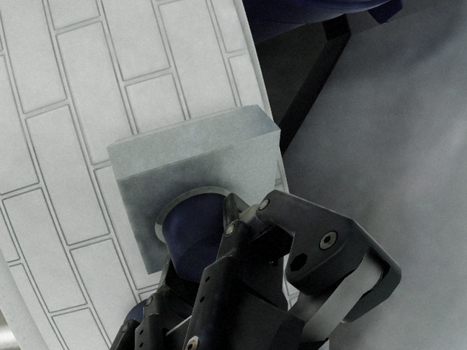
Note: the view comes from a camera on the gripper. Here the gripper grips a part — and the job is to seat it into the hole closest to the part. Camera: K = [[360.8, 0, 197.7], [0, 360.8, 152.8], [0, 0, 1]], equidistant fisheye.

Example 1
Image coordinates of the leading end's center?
(198,220)
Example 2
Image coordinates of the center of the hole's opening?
(196,218)
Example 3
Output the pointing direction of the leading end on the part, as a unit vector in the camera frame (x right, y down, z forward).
[-0.32, -0.58, 0.75]
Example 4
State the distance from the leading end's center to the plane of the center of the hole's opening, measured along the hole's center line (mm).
1 mm
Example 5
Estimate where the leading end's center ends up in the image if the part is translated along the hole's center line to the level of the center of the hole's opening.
(197,218)
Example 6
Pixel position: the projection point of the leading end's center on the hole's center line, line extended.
(197,220)
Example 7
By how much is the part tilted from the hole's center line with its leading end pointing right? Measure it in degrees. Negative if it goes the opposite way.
1
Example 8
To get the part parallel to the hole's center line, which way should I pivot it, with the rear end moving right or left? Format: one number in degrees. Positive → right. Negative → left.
1
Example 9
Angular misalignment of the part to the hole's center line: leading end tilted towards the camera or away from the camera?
away
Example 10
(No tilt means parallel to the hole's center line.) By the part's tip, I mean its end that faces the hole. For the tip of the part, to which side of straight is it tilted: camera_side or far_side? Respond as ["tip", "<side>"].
["tip", "far_side"]
